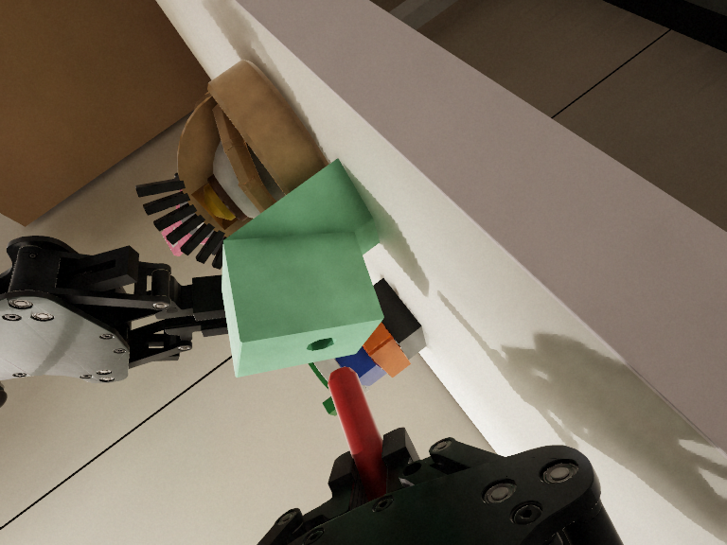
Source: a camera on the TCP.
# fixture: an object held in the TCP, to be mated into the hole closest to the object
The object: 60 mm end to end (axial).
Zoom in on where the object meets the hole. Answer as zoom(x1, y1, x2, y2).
zoom(260, 290, 440, 470)
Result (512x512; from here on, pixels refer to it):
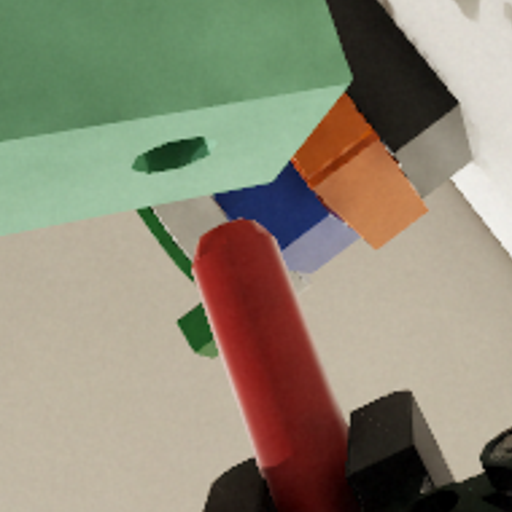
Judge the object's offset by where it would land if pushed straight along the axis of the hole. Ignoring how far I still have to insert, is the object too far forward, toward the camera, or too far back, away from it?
It's too far forward.
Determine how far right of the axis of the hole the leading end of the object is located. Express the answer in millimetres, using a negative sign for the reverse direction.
3.6
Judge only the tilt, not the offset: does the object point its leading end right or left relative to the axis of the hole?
left
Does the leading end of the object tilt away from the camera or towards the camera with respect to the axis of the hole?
away
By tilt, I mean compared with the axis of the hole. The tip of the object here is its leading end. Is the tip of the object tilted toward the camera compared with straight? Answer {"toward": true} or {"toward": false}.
{"toward": false}
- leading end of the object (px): (225, 231)
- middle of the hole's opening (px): (174, 155)
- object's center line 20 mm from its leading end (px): (283, 391)
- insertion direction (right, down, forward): [-0.29, -0.85, 0.44]
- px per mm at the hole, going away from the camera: 2.4
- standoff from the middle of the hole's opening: 12.1 mm
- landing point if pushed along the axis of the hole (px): (200, 141)
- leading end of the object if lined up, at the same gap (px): (198, 245)
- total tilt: 6 degrees
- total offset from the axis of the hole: 4.5 mm
